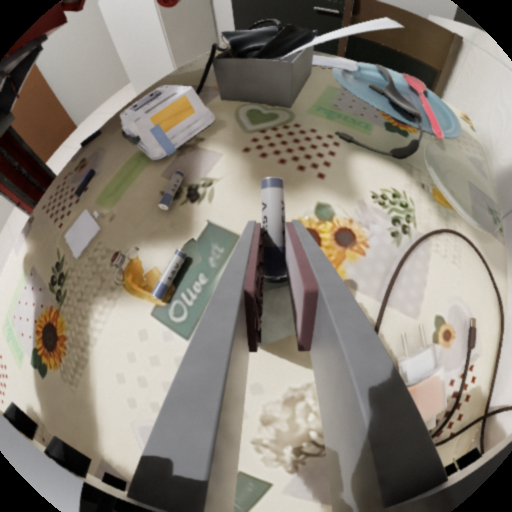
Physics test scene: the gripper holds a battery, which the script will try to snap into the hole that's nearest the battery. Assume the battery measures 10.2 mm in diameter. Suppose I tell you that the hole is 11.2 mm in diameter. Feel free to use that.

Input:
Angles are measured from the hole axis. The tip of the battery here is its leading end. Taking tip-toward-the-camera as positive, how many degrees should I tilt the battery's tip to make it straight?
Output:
-8 degrees

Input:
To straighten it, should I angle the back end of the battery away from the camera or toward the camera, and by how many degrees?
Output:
Toward the camera, 8 degrees

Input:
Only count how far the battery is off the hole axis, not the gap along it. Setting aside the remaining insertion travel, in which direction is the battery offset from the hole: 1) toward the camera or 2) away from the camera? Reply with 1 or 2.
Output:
1

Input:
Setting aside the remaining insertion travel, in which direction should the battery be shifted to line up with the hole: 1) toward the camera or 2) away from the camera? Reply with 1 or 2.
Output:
2
